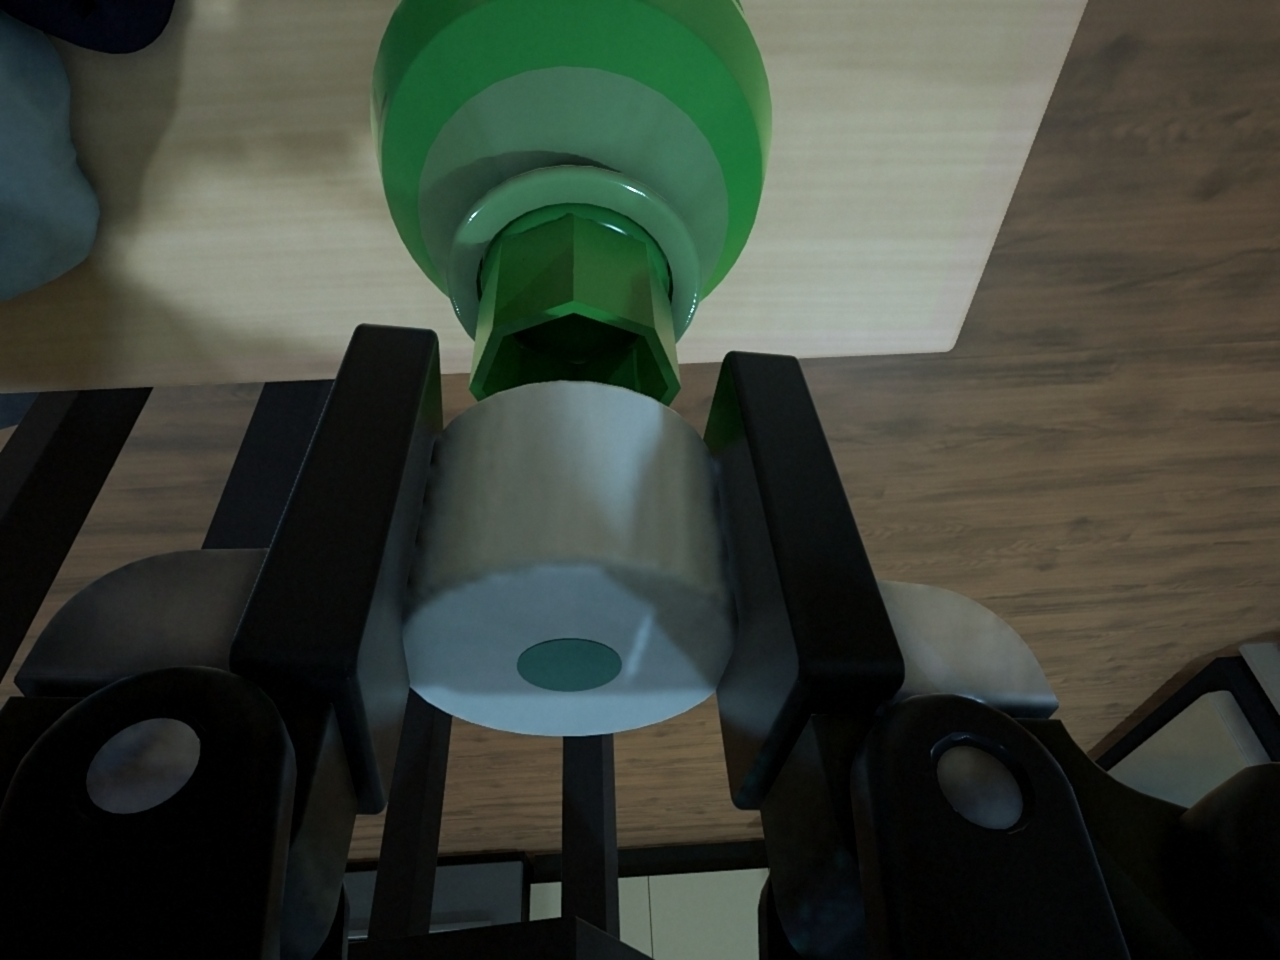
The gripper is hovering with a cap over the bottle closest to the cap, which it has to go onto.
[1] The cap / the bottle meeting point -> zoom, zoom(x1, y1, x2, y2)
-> zoom(290, 120, 890, 720)
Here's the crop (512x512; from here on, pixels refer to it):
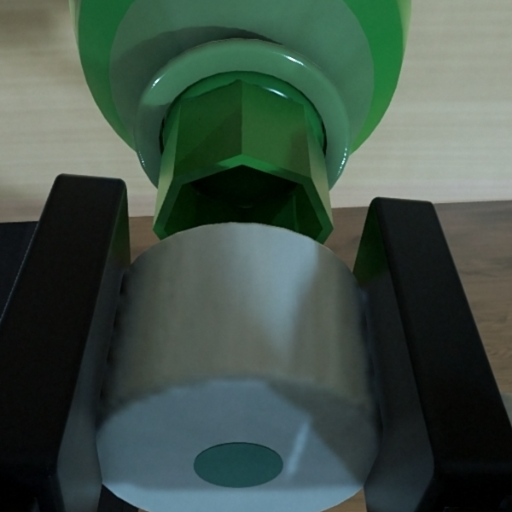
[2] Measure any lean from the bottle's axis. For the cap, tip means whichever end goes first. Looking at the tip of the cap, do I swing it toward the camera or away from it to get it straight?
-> Toward
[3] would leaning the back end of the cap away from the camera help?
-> yes
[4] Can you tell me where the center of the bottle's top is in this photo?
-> (244, 229)
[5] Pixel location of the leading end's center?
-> (241, 313)
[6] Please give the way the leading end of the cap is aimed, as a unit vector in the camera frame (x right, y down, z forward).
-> [-0.05, -0.74, 0.67]
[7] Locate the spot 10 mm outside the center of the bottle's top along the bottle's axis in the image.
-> (244, 282)
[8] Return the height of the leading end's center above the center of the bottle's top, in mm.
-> 15.2
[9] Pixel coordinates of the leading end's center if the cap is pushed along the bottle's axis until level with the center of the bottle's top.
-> (241, 228)
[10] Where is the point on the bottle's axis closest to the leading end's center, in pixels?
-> (244, 313)
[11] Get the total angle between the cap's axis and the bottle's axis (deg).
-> 2
